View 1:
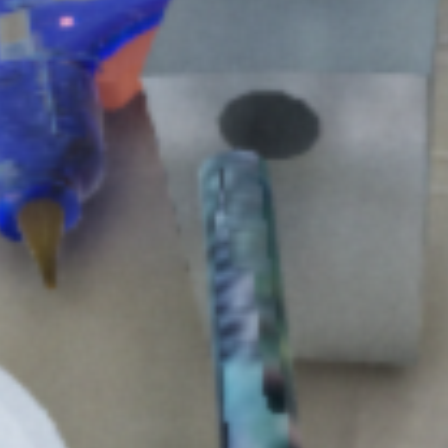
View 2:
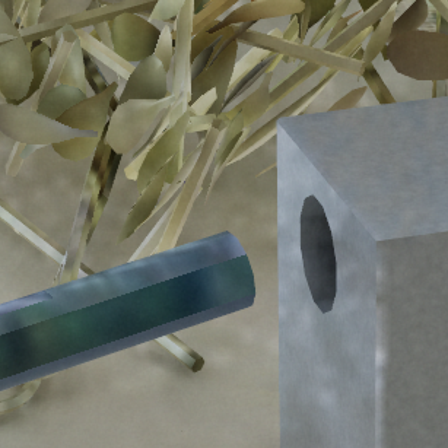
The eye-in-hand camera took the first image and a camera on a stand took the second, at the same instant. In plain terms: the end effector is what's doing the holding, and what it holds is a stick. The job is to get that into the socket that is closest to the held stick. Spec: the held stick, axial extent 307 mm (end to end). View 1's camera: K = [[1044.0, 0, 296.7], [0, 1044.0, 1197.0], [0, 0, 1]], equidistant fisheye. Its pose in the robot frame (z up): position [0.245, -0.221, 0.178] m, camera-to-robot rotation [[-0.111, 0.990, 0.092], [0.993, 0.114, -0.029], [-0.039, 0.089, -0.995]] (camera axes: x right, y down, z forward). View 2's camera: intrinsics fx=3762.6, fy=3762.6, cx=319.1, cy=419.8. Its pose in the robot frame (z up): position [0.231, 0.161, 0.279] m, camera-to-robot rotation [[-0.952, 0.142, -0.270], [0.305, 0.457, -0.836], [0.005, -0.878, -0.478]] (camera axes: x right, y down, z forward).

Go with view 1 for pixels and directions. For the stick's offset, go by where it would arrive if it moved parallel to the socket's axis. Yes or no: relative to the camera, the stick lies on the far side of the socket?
Yes

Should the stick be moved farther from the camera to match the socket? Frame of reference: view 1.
No

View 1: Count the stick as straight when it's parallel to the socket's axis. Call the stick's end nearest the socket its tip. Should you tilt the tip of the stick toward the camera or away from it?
away

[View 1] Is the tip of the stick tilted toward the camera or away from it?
toward

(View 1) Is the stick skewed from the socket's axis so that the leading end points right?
no

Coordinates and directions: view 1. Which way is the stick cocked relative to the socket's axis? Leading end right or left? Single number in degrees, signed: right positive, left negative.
-12

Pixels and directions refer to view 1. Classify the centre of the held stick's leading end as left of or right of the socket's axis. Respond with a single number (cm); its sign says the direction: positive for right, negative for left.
-0.34

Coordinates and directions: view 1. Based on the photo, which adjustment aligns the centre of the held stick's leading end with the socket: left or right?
right
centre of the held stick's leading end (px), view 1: x=234, y=172
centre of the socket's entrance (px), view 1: x=269, y=126
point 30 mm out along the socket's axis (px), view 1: x=242, y=243
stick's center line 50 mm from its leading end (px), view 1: x=258, y=423
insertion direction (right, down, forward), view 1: [0.11, -0.99, -0.09]
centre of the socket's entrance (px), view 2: x=318, y=254
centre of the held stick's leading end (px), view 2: x=236, y=269
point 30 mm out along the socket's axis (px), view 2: x=87, y=286
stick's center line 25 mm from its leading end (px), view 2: x=58, y=328
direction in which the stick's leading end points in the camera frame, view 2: [0.87, -0.31, 0.38]
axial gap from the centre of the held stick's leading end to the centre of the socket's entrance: 0.95 cm
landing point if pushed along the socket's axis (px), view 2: x=308, y=259
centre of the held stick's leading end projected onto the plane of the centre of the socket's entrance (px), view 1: x=242, y=138
